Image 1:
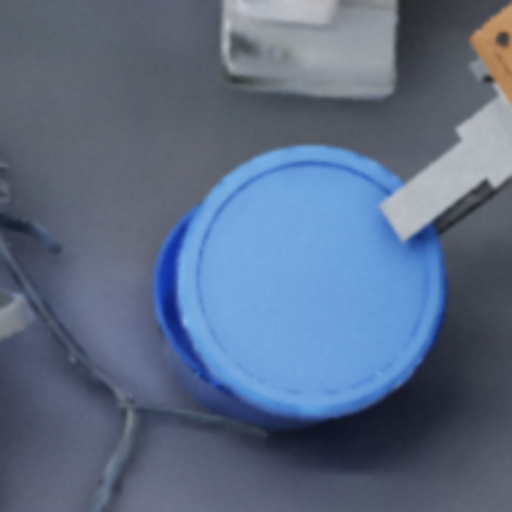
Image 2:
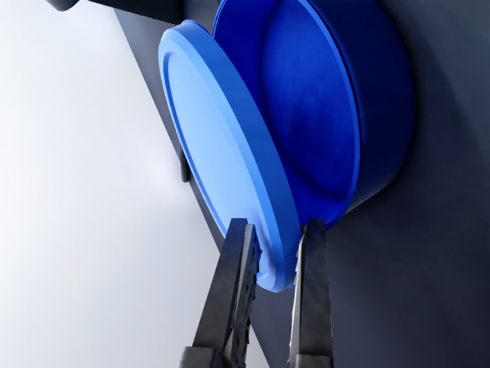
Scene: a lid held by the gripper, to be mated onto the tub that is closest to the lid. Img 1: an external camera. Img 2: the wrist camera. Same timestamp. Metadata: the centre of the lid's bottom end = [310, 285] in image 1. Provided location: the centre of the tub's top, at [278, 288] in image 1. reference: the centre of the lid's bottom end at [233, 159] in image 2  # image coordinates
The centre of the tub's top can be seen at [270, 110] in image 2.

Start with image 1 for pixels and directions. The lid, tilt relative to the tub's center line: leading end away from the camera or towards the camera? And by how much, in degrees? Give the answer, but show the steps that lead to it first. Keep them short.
If it were straight, the lid would be seen about 31° from end-on
It's seen about 20° from end-on
Its back end leans 31 - 20 = 11° towards the camera, so its leading end points away from the camera
So: Away, 11°
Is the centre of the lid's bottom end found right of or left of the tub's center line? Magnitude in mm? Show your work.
Leading end at [310, 285], tub at [278, 288]
Gap along the axis ≈ 17.1 mm
Pushed straight on, it lands at [306, 310]
Its miss has a component of 31.6 px right
Scale that way ≈ 2.83 px/mm
Offset = 31.6 / 2.83 = 11.2 mm
So: Right, 11.2 mm
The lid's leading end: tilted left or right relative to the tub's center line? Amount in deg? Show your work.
Leading end at [310, 285]
10 mm back along its center line: [313, 275]
If it were straight, that would be at [313, 270]
The difference has a component of 0.9 px right
At about 2.87 px/mm, that's 0.9 / 2.87 = 0.3 mm
Its back end leans asin(0.3 / 10) = 2° that way, so its leading end points left
So: Left, 2°
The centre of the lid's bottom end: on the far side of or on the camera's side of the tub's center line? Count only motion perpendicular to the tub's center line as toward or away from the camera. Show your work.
Image 1: leading end at [310, 285], tub at [278, 288]
Image 2: leading end at [233, 159], tub at [270, 110]
Let g be the gap along the axis, d the offset away from image 1's camera, and s the offset to the right in image 1
s ≈ 11.1 mm
In image 1 it looks 3.0 mm out along the axis: 0.52 g + 0.86 d = 3.0
In image 2 it looks 16.8 mm out along the axis: 0.87 g - 0.48 d - 0.12 s = 16.8
Solving: g = 17.1 mm, d = -6.8 mm
So: Camera's side
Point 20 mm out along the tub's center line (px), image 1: [282, 259]
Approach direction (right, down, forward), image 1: [-0.11, 0.49, 0.86]
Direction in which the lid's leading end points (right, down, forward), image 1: [-0.12, 0.32, 0.94]
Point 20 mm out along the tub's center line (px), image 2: [219, 125]
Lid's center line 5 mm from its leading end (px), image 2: [220, 165]
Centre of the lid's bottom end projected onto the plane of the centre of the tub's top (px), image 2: [274, 145]
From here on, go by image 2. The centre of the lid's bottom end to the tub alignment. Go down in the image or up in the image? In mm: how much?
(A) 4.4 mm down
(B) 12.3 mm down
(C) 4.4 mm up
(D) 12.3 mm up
D
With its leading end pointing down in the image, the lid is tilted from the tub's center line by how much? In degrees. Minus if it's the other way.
-4
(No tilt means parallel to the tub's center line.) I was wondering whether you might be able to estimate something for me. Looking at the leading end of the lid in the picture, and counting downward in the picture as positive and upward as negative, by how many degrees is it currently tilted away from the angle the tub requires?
-4°
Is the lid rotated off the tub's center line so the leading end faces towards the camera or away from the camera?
Towards
